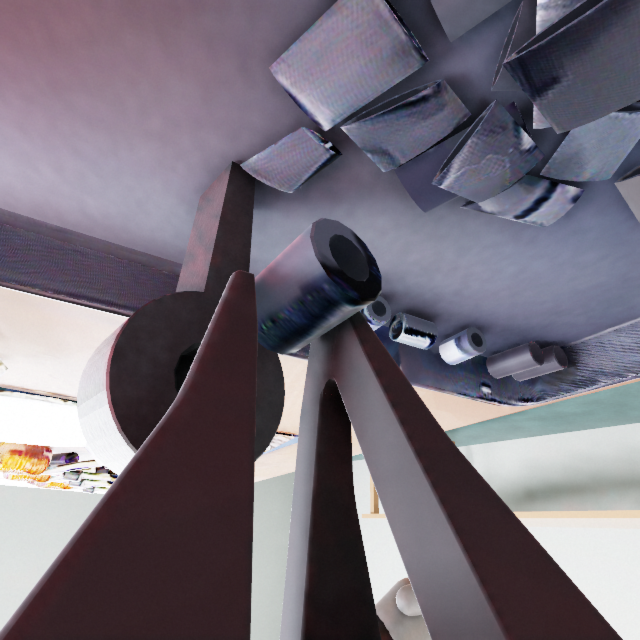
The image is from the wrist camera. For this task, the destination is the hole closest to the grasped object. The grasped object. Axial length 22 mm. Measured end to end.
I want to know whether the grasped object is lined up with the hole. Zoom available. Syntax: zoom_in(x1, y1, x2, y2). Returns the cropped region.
zoom_in(70, 150, 400, 480)
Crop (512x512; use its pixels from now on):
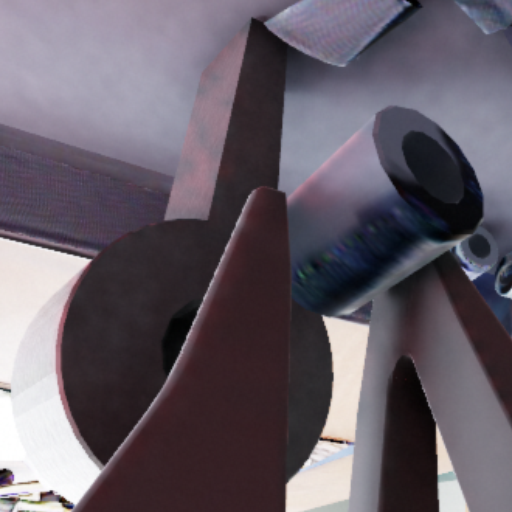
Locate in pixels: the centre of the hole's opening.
[218, 355]
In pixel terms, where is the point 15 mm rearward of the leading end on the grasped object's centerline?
[390, 199]
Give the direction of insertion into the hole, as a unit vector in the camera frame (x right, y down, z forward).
[-0.68, 0.32, 0.66]
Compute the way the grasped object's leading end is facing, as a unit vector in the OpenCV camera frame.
[-0.64, 0.46, 0.62]
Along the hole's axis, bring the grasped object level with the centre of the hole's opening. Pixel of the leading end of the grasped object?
[199, 322]
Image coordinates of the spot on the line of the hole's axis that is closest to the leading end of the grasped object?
[338, 302]
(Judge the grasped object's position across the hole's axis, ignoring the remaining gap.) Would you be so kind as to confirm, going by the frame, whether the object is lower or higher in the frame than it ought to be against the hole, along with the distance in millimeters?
Higher, 6.1 mm
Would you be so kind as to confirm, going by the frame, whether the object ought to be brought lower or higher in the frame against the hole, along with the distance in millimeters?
Lower, 6.1 mm
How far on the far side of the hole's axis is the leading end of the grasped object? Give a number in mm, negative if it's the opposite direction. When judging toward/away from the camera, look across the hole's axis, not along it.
-0.5
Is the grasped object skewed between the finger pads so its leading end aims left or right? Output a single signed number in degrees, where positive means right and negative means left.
-15
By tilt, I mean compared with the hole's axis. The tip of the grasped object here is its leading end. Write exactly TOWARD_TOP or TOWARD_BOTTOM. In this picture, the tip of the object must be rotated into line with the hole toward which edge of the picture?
TOWARD_TOP
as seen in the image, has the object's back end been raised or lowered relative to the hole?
it's been raised.
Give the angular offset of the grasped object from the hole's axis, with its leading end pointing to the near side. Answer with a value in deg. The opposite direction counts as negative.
+3
